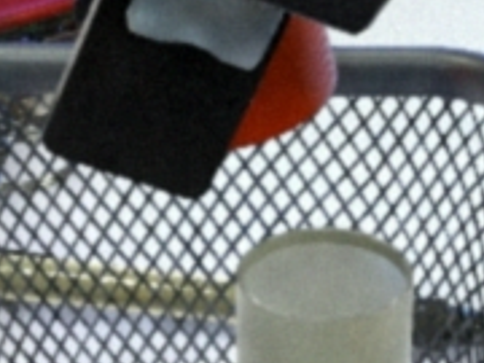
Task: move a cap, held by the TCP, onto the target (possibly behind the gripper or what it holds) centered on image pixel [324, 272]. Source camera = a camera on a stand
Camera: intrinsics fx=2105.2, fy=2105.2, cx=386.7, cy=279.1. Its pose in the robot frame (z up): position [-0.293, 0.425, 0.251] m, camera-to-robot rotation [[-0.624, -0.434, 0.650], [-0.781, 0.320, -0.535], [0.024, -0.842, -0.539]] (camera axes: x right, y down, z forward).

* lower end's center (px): [235, 92]
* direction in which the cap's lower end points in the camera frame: [0.17, 0.77, 0.61]
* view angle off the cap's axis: 58.2°
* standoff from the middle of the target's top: 21 mm
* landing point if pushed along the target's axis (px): [237, 229]
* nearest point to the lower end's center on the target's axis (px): [326, 132]
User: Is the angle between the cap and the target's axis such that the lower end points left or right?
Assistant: right
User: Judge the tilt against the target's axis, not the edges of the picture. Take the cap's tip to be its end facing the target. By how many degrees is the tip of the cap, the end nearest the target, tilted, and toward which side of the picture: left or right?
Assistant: 11.7° to the right
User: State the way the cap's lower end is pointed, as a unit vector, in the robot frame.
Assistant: [-0.05, -0.22, -0.98]
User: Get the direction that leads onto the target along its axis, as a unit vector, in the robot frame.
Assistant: [0.00, 0.00, -1.00]
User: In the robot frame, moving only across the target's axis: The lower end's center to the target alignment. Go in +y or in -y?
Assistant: -y
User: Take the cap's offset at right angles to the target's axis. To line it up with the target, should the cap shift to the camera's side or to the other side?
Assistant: the camera's side
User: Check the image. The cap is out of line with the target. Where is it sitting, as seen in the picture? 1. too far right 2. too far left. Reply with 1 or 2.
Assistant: 2
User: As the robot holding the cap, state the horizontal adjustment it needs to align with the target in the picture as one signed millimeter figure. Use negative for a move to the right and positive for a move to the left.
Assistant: -12 mm
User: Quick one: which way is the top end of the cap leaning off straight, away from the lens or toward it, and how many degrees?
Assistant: Toward the lens, 5.3°
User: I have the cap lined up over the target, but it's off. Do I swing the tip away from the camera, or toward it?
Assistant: Toward the camera.
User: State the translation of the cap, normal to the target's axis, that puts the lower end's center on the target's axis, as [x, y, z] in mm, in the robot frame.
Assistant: [-15.6, -3.0, 0.0]
